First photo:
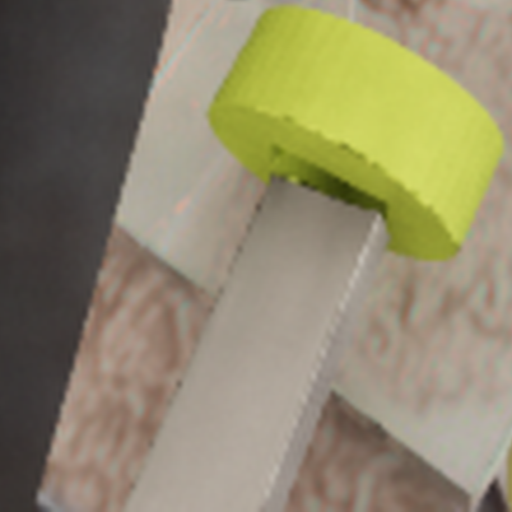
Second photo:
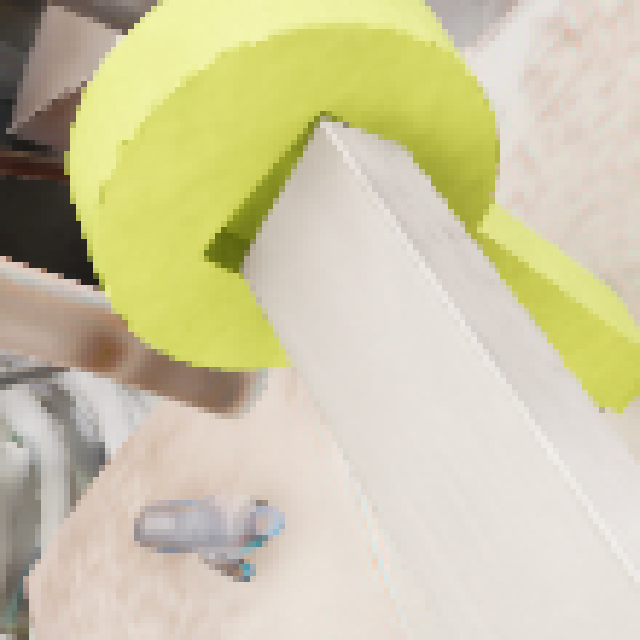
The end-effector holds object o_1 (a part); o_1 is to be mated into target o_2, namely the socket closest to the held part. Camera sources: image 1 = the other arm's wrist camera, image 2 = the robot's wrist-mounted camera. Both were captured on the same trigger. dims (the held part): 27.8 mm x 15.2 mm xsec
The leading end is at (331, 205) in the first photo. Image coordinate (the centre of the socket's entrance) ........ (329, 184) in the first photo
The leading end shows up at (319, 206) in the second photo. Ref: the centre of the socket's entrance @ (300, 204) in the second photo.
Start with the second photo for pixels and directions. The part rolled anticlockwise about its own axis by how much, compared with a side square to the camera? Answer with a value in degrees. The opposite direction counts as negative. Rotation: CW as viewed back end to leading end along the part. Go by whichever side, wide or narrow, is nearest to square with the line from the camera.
34.3
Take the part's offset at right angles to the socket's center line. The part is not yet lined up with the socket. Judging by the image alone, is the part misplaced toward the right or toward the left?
Toward the right
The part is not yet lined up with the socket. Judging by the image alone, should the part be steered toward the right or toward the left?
Toward the left
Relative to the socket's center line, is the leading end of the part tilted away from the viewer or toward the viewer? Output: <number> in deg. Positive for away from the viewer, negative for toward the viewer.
3.2
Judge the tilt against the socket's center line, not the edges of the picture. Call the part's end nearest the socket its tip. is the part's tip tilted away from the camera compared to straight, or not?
yes
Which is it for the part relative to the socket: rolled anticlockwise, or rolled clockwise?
Anticlockwise
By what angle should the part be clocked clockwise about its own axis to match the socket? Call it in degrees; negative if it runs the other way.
11.1
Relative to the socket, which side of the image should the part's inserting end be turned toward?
Right
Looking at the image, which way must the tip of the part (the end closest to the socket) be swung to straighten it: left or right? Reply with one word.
right
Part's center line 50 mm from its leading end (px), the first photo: (235, 433)
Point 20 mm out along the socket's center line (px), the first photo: (287, 267)
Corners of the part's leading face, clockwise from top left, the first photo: (271, 173), (380, 213), (390, 238), (284, 198)
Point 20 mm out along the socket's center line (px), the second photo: (332, 269)
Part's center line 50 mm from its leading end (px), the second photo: (420, 362)
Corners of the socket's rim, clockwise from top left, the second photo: (322, 108), (404, 155), (281, 295), (198, 256)
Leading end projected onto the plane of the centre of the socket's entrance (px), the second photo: (313, 194)
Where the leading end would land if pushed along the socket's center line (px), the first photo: (339, 190)
